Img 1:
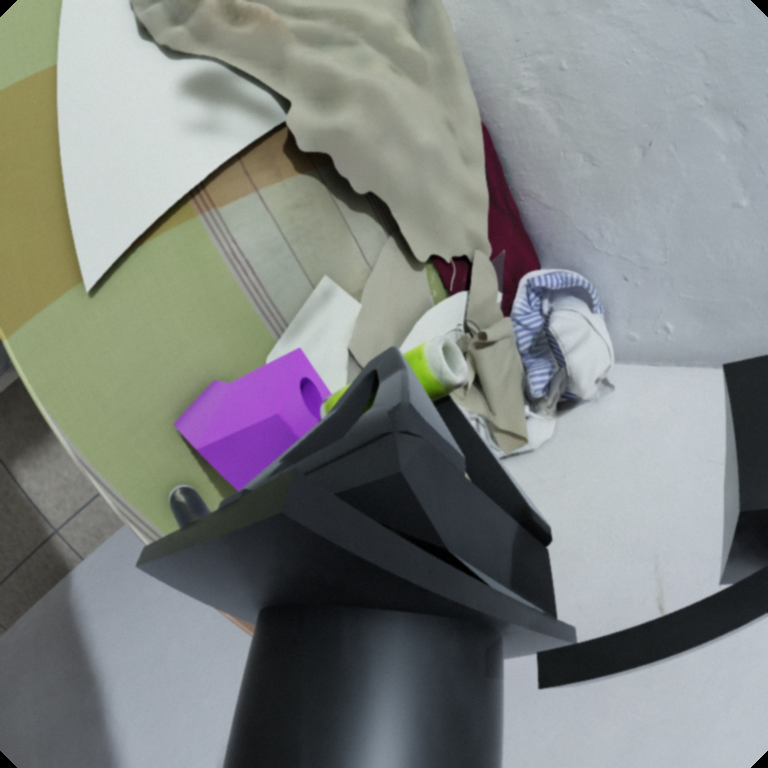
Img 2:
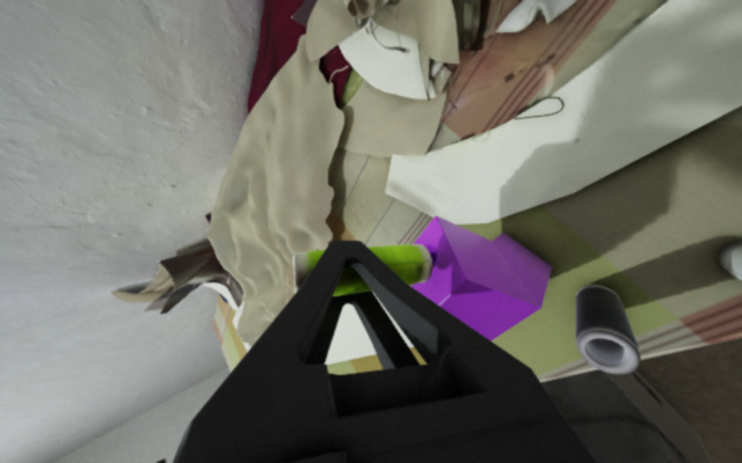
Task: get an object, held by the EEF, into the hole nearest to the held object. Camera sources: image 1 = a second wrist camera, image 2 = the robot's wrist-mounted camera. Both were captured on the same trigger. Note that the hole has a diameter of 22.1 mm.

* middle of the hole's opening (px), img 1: (312, 397)
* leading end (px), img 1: (336, 417)
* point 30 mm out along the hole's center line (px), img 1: (366, 374)
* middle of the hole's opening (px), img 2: (425, 260)
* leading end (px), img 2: (421, 262)
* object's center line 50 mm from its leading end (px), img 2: (329, 272)
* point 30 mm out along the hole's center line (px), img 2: (382, 244)
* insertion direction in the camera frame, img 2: [0.89, 0.35, 0.28]
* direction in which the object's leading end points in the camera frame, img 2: [0.93, -0.04, 0.37]
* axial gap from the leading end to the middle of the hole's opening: 1.06 cm
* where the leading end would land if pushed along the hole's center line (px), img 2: (437, 268)
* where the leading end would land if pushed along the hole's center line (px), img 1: (317, 425)
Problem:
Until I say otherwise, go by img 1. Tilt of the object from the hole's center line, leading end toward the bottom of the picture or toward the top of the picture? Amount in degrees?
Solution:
down, 3.8°
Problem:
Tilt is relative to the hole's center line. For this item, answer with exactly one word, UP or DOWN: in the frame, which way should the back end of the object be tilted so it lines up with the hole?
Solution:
DOWN
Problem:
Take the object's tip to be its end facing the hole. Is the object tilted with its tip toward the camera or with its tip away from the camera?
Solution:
It's tilted 23.0° with its tip away from the camera.
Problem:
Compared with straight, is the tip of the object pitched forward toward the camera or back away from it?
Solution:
The tip is pitched back away from the camera.
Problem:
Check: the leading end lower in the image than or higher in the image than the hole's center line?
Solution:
lower
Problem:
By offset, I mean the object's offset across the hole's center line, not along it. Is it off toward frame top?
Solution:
No
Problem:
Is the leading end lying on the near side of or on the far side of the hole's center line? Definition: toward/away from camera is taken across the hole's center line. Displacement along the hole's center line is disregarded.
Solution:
near side
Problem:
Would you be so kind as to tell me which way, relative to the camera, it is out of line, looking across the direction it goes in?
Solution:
Toward the camera
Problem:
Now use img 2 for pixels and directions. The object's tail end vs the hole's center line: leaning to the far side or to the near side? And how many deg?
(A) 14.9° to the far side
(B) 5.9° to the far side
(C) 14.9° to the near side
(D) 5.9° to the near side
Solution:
D
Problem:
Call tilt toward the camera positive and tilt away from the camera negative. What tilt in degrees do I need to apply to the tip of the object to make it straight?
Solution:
+5.9°
